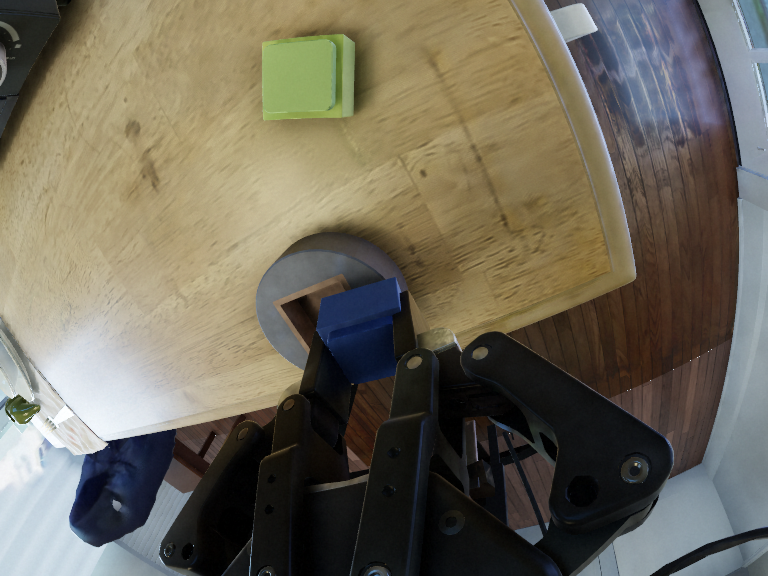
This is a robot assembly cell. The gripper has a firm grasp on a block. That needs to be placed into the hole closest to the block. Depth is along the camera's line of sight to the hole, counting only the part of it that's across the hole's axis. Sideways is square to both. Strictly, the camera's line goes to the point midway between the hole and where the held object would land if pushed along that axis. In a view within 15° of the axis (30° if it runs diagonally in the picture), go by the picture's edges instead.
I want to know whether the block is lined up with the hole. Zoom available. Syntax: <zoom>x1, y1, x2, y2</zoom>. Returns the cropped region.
<zoom>190, 70, 550, 430</zoom>
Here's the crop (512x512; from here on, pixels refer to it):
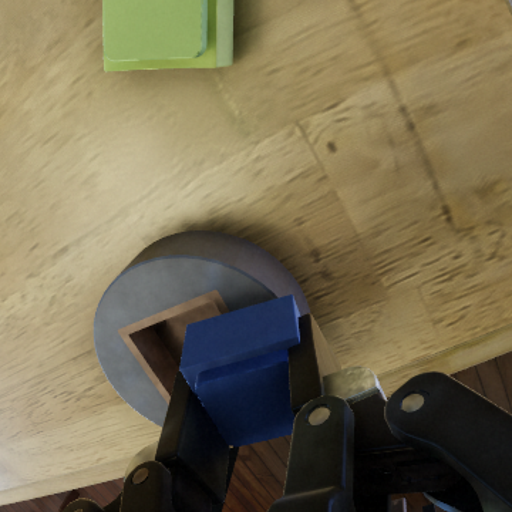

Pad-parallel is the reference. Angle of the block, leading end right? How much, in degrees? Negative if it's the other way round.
0

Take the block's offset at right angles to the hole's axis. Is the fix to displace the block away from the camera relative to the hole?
Yes

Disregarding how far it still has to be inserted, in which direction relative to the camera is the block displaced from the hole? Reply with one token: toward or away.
toward

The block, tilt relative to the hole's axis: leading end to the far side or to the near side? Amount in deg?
2° to the near side

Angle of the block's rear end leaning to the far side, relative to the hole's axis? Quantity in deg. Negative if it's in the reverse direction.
2

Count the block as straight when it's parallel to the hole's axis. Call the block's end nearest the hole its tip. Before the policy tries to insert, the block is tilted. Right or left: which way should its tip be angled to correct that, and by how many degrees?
Right, 12 degrees

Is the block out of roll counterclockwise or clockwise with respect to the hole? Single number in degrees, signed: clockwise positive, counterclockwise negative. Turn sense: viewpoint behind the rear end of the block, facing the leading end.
9

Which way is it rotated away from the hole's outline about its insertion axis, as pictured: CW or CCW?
CW

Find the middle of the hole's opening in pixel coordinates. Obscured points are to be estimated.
(194, 359)

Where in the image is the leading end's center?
(256, 350)

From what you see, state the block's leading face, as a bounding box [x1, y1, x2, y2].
[186, 293, 321, 398]

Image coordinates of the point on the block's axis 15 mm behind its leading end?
(257, 385)

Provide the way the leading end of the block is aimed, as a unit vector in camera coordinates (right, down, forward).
[-0.04, -0.57, 0.82]

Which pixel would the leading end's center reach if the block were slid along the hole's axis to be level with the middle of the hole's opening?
(259, 341)

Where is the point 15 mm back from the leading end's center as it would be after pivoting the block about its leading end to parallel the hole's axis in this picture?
(247, 381)

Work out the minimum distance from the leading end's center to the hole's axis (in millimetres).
23
